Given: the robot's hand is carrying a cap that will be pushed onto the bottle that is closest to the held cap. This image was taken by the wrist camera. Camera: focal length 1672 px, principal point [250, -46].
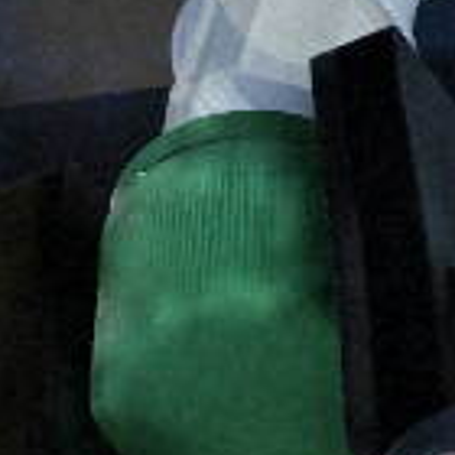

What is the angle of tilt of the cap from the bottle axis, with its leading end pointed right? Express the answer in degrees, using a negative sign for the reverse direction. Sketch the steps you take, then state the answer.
Leading end at [255, 218]
20 mm back along its center line: [254, 404]
If it were straight, that would be at [210, 387]
The difference has a component of 47.2 px right
At about 13.2 px/mm, that's 47.2 / 13.2 = 3.6 mm
Its rear end leans asin(3.6 / 20) = 10° that way, so its leading end points left
So: -10
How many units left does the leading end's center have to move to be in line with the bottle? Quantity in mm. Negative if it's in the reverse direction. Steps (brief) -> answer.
Leading end at [255, 218], bottle at [266, 154]
Gap along the axis ≈ 9.1 mm
Pushed straight on, it lands at [273, 154]
Its miss has a component of 6.5 px right
Scale that way ≈ 11.06 px/mm
Offset = 6.5 / 11.06 = 0.6 mm
So: 0.6
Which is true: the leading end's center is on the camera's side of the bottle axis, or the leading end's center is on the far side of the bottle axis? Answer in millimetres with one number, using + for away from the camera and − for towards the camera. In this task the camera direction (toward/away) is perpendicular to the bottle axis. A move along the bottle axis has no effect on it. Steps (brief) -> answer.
Leading end at [255, 218], bottle at [266, 154]
Gap along the axis ≈ 9.1 mm
Pushed straight on, it lands at [273, 154]
Its miss has a component of 2.0 px towards the camera
Scale that way ≈ 8.69 px/mm
Offset = 2.0 / 8.69 = 0.2 mm
So: -0.2
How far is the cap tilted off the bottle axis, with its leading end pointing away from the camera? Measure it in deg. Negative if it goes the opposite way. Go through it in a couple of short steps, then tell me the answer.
If it were straight, the cap would be seen about 41° from end-on
It's seen about 44° from end-on
Its rear end leans 44 - 41 = 3° away from the camera, so its leading end points towards the camera
So: -3
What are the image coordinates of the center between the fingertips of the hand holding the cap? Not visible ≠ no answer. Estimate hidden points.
[242, 172]
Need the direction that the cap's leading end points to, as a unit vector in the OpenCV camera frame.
[0.01, -0.58, 0.82]
